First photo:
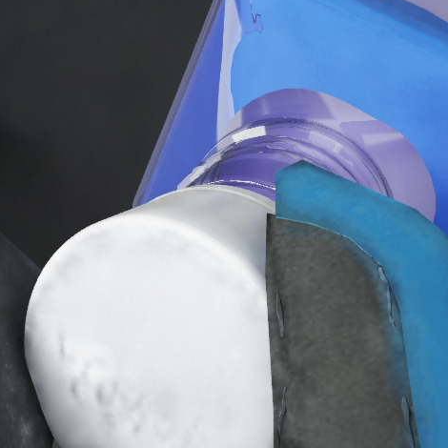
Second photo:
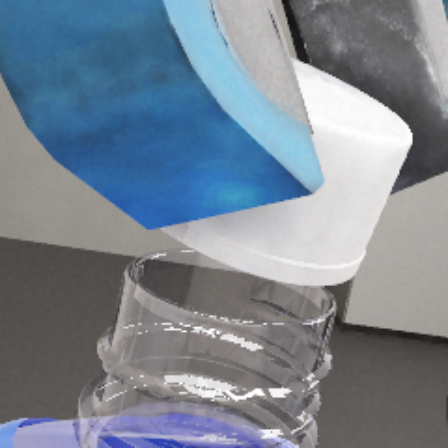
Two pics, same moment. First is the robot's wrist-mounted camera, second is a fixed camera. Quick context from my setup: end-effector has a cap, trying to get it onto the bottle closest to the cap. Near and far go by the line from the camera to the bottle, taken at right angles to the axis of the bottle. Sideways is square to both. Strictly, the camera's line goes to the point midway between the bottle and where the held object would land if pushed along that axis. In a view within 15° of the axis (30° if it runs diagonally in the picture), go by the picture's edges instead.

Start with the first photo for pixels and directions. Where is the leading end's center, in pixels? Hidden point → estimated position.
(219, 318)

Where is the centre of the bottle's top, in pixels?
(246, 274)

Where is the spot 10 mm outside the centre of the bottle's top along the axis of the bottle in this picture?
(226, 303)

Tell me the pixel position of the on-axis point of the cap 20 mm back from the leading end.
(158, 358)

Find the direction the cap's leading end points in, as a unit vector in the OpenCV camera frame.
[0.41, -0.12, 0.90]

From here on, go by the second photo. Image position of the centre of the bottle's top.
(233, 281)

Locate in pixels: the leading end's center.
(241, 214)

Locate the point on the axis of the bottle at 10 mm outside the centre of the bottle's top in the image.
(245, 220)

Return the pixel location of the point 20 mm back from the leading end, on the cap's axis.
(290, 102)

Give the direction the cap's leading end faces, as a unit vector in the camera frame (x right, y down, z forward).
[-0.40, 0.89, 0.21]

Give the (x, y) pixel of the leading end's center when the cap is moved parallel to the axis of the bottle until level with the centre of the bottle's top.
(229, 274)

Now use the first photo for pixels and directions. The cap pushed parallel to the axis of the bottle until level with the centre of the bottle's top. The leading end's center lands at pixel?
(239, 288)

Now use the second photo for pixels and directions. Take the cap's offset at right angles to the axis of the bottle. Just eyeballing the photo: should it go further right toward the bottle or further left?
It should go further right.

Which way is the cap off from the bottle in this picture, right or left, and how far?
Left, 1 mm

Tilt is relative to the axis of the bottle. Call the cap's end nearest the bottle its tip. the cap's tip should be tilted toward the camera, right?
yes

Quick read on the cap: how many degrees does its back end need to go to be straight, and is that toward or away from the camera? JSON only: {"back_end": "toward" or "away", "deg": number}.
{"back_end": "away", "deg": 6}

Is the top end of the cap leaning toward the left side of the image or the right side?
Right side

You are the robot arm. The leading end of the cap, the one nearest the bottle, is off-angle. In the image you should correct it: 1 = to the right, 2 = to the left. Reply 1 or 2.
1

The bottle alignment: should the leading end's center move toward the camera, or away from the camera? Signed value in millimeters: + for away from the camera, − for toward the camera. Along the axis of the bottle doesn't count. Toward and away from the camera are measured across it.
-3

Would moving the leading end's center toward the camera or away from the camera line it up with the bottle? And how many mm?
Toward, 3 mm

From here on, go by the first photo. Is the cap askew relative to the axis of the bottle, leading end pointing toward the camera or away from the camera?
Away

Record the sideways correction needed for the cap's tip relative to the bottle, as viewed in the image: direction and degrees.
Left, 11°

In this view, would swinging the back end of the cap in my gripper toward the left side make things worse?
Yes
